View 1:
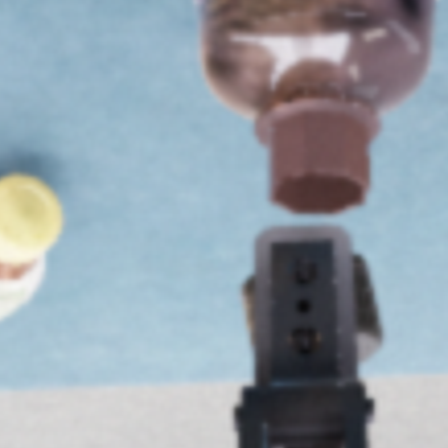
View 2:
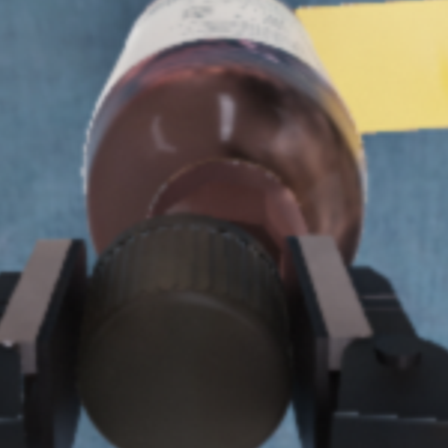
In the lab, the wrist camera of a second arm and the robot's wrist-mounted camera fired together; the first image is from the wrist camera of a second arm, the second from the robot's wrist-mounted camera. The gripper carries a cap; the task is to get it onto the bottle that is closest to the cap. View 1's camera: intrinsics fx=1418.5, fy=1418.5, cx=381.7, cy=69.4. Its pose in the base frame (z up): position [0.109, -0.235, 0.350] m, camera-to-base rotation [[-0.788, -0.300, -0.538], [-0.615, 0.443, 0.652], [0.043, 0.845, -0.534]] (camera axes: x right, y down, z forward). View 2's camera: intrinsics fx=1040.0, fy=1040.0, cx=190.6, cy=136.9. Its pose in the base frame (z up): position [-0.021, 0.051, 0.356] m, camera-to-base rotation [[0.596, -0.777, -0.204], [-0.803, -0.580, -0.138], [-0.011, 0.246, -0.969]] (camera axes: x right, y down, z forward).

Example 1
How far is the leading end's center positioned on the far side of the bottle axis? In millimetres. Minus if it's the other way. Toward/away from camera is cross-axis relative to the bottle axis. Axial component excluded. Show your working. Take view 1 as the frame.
View 1: leading end at (304, 279), bottle at (318, 194)
View 2: leading end at (186, 303), bottle at (227, 279)
Let g be the gap along the axis, d the offset away from view 1's camera, and s the offset to the right in view 1
s ≈ -3.8 mm
In view 1 it looks 20.0 mm out along the axis: 0.89 g + 0.46 d = 20.0
In view 2 it looks -6.2 mm across the axis (right is positive): -1.0 d - 0.07 s = -6.2
Solving: g = 19.1 mm, d = 6.5 mm
Answer: 6.5
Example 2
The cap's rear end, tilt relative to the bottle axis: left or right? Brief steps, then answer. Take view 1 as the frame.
Leading end at (304, 279)
10 mm back along its center line: (313, 318)
If it were straight, that would be at (305, 319)
The difference has a component of 7.9 px right
At about 4.31 px/mm, that's 7.9 / 4.31 = 1.8 mm
Its rear end leans asin(1.8 / 10) = 10° that way, so its leading end points left
Answer: right
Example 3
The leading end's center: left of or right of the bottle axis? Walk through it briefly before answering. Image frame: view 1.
Leading end at (304, 279), bottle at (318, 194)
Gap along the axis ≈ 19.2 mm
Pushed straight on, it lands at (303, 206)
Its miss has a component of 15.7 px left
Scale that way ≈ 4.15 px/mm
Offset = 15.7 / 4.15 = 3.8 mm
Answer: left
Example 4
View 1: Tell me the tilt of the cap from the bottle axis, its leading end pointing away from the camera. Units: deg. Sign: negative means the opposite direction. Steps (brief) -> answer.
If it were straight, the cap would be seen about 66° from end-on
It's seen about 66° from end-on
Its rear end leans 66 - 66 = 0°
Answer: 0
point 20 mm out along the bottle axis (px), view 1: (320, 271)
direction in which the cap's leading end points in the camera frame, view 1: [-0.23, -0.82, 0.52]
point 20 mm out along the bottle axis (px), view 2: (230, 330)
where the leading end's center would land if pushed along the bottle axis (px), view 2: (188, 257)
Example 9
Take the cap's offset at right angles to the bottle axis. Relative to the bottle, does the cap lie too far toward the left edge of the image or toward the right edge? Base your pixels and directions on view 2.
It lies too far toward the left edge.
